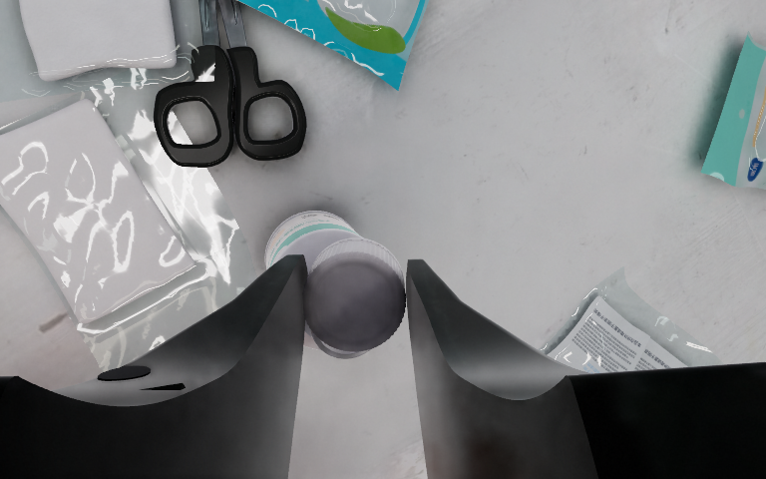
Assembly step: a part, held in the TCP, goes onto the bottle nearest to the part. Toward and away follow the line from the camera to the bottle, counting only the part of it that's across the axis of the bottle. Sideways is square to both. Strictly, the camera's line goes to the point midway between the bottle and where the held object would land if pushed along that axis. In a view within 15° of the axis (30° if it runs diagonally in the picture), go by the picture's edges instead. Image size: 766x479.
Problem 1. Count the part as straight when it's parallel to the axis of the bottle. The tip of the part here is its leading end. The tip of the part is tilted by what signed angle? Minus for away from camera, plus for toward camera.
-6.8°
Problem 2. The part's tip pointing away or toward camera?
away
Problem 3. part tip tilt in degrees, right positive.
10.3
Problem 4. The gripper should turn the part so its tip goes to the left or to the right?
So the tip goes to the left.
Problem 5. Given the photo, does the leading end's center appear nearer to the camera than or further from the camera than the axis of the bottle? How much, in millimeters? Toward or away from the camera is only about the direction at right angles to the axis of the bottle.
Nearer, 10.2 mm
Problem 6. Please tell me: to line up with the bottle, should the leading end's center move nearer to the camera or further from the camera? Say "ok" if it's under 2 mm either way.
Further
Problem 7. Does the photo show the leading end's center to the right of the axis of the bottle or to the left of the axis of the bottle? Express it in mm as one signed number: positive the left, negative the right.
-8.0
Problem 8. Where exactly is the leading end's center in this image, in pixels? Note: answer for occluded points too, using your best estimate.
(356, 284)
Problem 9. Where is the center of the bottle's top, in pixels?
(348, 323)
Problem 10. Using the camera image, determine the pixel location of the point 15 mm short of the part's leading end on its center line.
(354, 298)
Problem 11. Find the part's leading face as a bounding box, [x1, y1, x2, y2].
[308, 237, 404, 330]
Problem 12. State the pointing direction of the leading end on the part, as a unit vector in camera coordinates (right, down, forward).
[-0.01, -0.17, 0.99]
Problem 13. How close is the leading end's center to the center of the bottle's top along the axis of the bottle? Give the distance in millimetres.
3.2 mm
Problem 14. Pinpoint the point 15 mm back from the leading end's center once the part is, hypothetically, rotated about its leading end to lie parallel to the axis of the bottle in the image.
(366, 298)
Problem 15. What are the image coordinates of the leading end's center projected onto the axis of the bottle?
(350, 326)
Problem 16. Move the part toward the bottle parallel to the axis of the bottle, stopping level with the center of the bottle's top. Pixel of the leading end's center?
(354, 281)
